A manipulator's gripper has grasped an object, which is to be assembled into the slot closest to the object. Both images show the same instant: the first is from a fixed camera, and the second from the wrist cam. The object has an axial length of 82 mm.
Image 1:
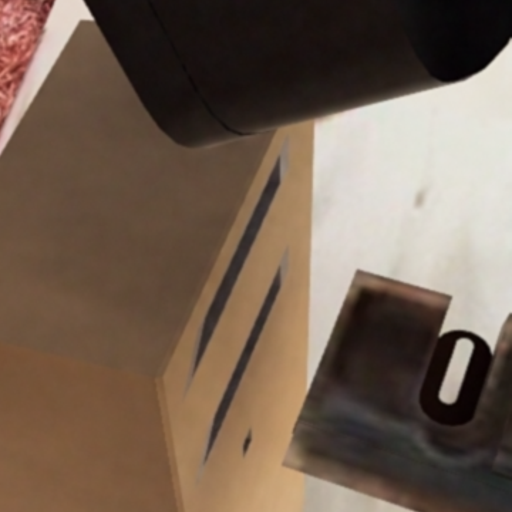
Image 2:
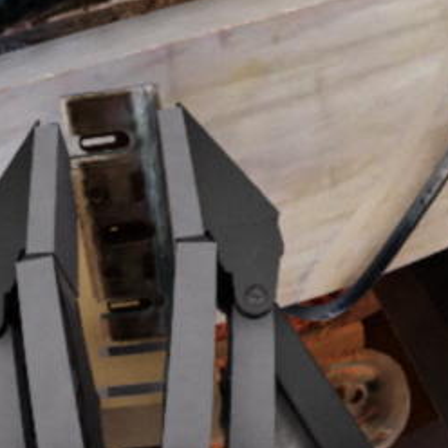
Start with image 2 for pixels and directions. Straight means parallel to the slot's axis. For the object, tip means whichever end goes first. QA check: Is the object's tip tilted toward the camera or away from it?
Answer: The tip is tilted 10° toward the camera.
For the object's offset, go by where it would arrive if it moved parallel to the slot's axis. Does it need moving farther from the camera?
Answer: Yes.
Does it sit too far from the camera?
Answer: No.
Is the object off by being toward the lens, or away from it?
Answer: Toward the lens, 2.9 mm.
